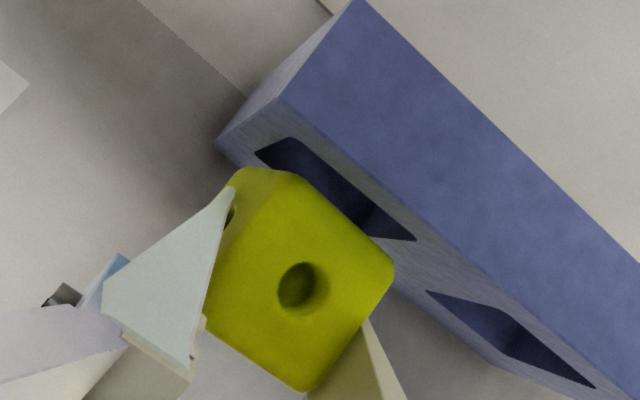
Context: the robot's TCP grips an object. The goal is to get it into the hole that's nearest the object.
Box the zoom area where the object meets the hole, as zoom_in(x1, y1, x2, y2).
zoom_in(160, 80, 450, 370)
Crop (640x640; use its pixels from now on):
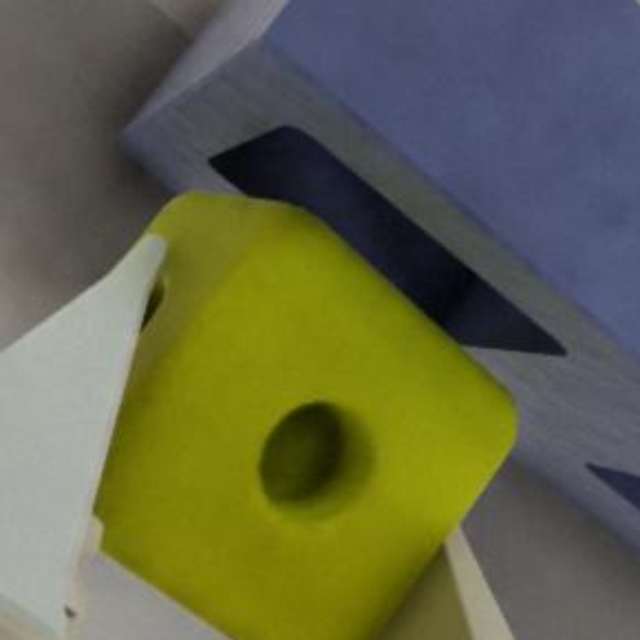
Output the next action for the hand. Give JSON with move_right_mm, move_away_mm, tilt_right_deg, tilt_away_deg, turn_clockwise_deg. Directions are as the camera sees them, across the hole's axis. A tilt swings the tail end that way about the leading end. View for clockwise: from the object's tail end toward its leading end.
{"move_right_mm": -0.6, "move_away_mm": -0.2, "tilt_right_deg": 2, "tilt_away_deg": -1, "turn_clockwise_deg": -9}
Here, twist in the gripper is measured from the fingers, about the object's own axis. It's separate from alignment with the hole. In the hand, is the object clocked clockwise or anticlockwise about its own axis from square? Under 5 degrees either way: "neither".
Clockwise
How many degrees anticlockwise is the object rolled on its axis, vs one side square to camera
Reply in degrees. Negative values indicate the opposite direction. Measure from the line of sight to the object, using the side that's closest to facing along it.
-24
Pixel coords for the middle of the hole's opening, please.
[372, 250]
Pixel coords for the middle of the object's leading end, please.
[351, 289]
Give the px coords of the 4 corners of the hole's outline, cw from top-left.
[202, 160], [292, 120], [577, 358], [429, 342]
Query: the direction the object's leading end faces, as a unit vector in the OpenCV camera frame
[0.59, -0.78, 0.19]
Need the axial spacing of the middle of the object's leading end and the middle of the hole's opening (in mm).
4.8 mm
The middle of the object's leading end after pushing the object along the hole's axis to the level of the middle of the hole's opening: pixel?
[376, 253]
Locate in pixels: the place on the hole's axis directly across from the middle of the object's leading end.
[347, 285]
